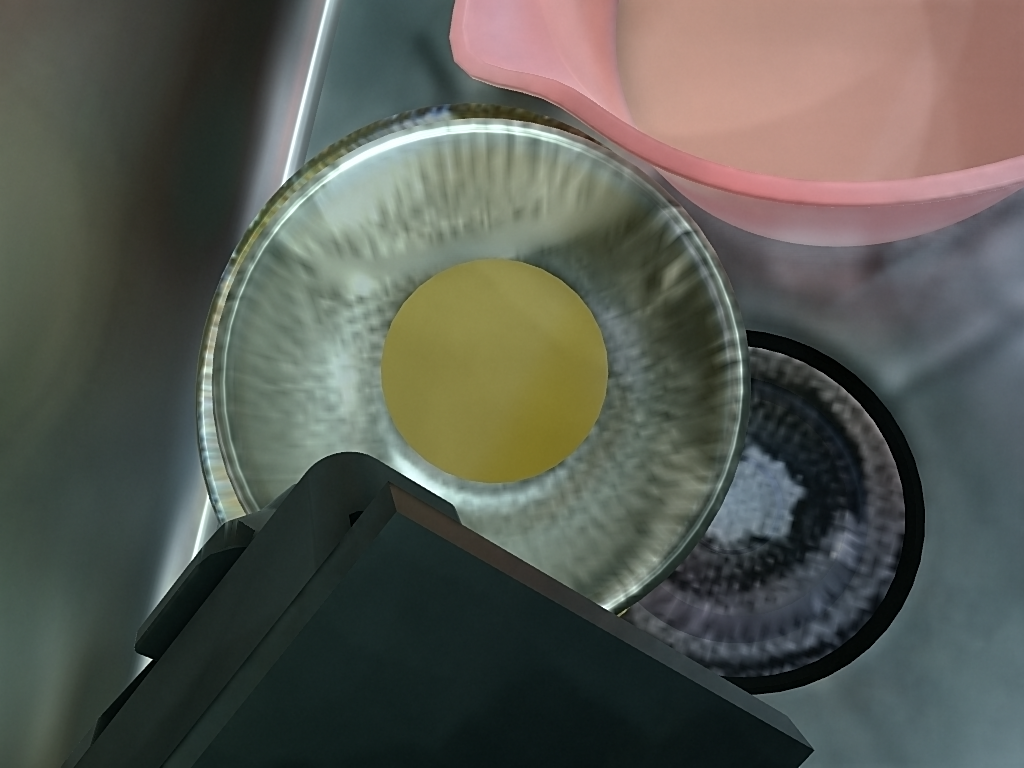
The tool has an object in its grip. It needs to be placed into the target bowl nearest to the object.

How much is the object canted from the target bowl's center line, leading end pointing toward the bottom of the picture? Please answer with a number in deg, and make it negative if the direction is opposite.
7
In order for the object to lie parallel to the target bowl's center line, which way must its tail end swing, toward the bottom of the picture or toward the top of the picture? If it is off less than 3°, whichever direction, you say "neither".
down
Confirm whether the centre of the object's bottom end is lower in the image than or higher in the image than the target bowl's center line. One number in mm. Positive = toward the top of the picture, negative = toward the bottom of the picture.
-1.4
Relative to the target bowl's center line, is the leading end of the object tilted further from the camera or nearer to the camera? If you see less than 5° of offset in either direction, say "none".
further
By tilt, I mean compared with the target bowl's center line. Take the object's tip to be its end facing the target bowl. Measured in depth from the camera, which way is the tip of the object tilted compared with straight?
Away from the camera
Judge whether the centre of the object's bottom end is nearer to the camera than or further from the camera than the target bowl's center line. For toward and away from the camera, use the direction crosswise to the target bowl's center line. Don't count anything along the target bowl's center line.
nearer
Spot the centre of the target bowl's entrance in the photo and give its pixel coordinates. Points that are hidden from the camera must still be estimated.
(425, 384)
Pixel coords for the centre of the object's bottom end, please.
(485, 399)
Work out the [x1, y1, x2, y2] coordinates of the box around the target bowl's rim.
[204, 116, 705, 668]
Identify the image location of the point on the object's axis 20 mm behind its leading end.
(484, 390)
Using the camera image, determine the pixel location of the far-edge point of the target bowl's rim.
(208, 346)
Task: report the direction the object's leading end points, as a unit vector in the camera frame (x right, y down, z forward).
[-0.03, 0.14, 0.99]
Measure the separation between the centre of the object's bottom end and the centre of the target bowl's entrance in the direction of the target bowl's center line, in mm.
12.6 mm
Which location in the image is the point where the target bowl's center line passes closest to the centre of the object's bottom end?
(405, 380)
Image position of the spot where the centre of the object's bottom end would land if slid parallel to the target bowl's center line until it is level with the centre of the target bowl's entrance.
(502, 402)
